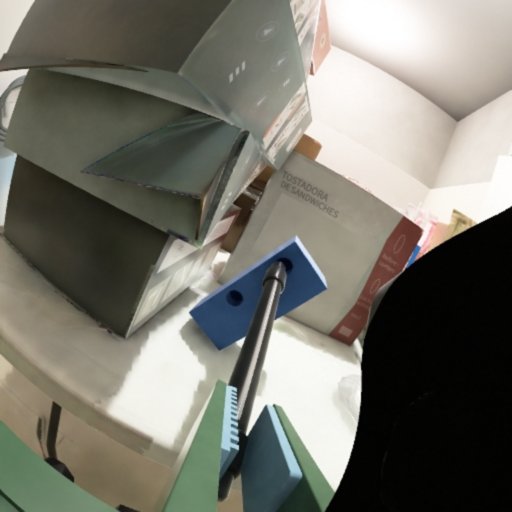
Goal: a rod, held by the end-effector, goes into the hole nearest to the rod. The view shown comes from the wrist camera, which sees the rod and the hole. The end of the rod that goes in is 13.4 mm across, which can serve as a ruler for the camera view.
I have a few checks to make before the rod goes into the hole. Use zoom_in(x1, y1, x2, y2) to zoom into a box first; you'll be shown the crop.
zoom_in(240, 220, 340, 320)
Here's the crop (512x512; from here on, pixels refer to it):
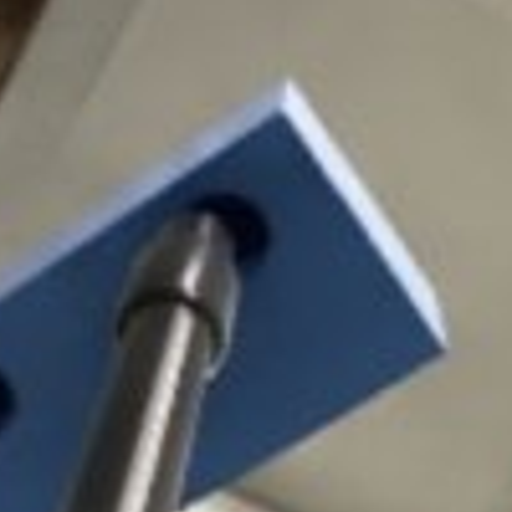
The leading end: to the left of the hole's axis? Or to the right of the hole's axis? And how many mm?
left, 4.3 mm
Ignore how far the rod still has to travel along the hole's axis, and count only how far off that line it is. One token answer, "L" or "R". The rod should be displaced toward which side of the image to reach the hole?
R
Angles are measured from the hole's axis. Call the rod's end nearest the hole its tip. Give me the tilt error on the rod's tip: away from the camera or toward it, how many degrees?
Toward the camera, 7°
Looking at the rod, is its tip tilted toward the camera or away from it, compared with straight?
toward
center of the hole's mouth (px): (222, 239)
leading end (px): (195, 244)
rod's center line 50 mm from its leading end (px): (159, 373)
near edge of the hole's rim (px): (237, 194)
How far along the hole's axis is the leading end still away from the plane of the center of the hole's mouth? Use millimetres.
Hard to tell at this size: probably 0 to 12 mm. A closer look would settle it.
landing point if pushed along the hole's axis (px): (196, 242)
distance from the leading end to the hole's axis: 4.7 mm
